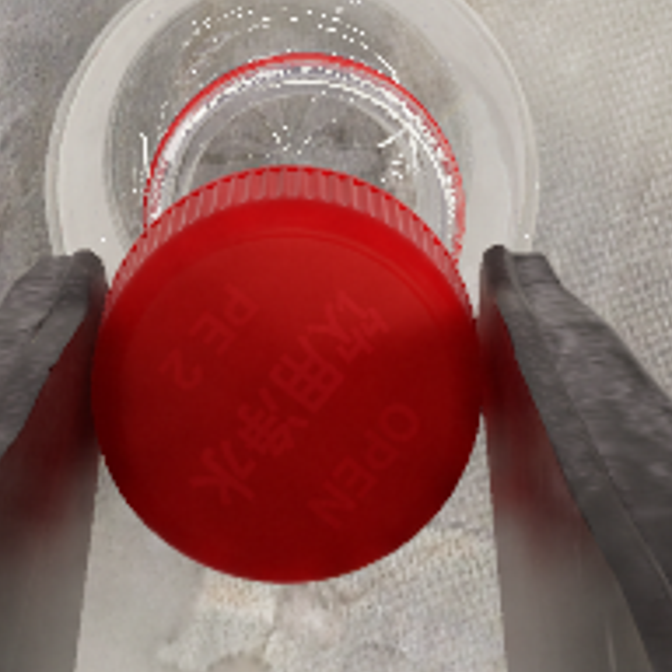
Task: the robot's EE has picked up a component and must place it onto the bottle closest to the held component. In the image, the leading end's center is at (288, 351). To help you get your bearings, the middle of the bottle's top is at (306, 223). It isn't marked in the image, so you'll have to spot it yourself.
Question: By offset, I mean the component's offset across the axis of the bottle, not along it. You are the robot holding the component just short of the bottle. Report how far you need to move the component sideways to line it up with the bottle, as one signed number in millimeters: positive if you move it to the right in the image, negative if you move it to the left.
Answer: +2 mm

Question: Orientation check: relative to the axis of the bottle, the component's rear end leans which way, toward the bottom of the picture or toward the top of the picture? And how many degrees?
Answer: down, 9 degrees

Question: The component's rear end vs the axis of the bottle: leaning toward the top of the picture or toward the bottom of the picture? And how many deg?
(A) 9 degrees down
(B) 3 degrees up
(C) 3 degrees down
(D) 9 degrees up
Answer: A

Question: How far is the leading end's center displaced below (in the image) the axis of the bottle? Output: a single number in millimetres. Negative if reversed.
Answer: +9
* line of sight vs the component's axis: 17 degrees
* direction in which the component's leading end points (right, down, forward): [-0.03, -0.06, 1.00]

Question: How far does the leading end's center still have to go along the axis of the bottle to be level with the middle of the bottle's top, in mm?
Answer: Hard to tell from nearly end-on: about 8 to 25 mm. A side view would settle it.
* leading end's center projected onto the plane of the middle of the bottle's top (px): (286, 332)
